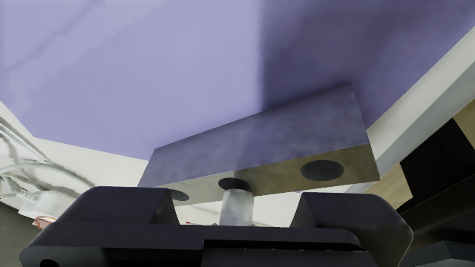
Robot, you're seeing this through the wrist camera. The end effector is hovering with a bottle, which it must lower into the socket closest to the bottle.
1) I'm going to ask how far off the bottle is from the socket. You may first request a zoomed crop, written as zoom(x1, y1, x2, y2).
zoom(190, 150, 290, 250)
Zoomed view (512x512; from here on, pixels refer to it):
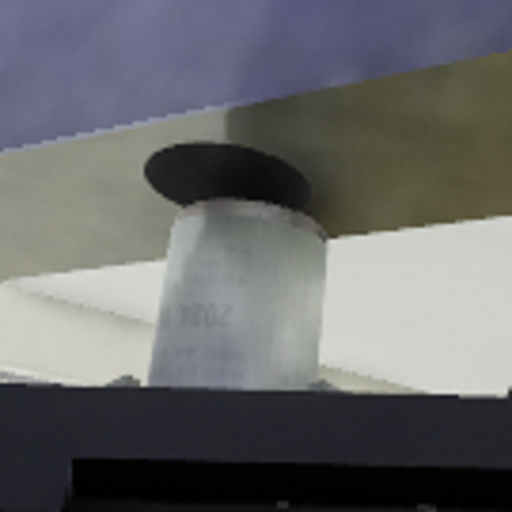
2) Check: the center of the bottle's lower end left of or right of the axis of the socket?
Right
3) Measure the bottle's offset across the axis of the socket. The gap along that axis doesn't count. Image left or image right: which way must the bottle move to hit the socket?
Image left
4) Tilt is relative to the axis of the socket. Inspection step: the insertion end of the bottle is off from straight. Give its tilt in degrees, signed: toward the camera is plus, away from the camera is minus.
6°
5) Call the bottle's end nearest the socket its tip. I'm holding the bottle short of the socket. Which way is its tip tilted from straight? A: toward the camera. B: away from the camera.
A
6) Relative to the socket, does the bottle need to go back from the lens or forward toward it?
Forward toward the lens, 8.1 mm.
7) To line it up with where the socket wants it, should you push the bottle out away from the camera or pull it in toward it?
Pull in
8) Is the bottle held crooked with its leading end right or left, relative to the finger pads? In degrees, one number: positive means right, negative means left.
6
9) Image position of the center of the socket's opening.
[226, 183]
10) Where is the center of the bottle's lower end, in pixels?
[252, 222]
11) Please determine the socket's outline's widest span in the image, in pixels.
169 px
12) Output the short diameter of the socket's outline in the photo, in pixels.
74 px
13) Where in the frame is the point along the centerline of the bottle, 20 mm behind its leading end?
[234, 359]
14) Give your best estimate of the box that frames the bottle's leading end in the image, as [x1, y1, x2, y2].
[177, 195, 328, 246]
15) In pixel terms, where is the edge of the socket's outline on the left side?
[143, 169]
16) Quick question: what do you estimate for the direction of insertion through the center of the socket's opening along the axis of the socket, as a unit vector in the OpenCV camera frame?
[0.14, -0.76, 0.63]
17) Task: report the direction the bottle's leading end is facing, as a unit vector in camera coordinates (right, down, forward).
[0.13, -0.83, 0.54]
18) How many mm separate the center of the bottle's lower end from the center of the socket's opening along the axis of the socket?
1.8 mm
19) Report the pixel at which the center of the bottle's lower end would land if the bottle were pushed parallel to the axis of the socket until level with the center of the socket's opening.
[253, 211]
